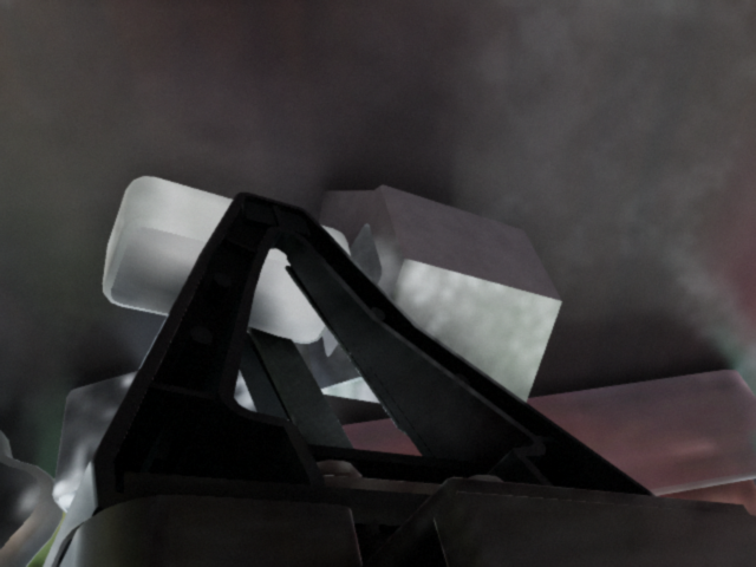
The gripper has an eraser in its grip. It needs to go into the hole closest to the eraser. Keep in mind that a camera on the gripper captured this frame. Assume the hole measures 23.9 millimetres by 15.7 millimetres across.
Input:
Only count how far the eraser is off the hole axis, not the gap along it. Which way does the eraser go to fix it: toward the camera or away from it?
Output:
Toward the camera, 4.0 mm.
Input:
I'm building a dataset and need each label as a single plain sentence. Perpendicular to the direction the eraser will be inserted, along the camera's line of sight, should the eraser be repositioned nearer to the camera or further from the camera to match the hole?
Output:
It should be repositioned nearer to the camera.
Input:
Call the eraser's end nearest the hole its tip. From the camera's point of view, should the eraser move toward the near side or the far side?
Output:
Toward the near side.
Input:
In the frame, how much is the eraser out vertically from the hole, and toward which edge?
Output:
0.8 mm, toward the bottom edge
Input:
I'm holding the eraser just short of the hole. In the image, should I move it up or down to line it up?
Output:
up
